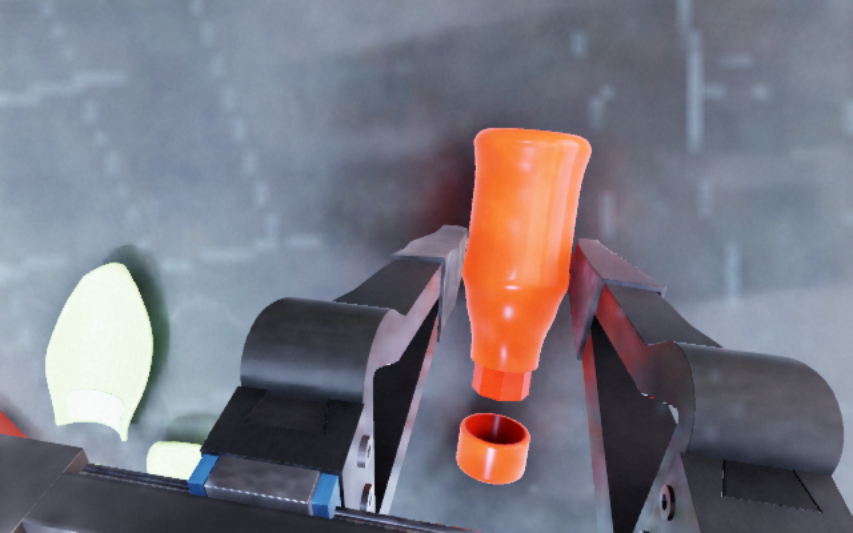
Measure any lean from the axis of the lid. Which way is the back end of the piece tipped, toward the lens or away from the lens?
Away from the lens
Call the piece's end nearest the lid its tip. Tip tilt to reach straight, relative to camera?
2° away from the camera.
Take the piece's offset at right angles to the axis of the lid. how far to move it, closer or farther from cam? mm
farther, 2.1 mm
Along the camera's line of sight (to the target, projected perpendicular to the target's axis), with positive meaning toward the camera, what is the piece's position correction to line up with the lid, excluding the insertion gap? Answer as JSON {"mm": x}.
{"mm": -2.1}
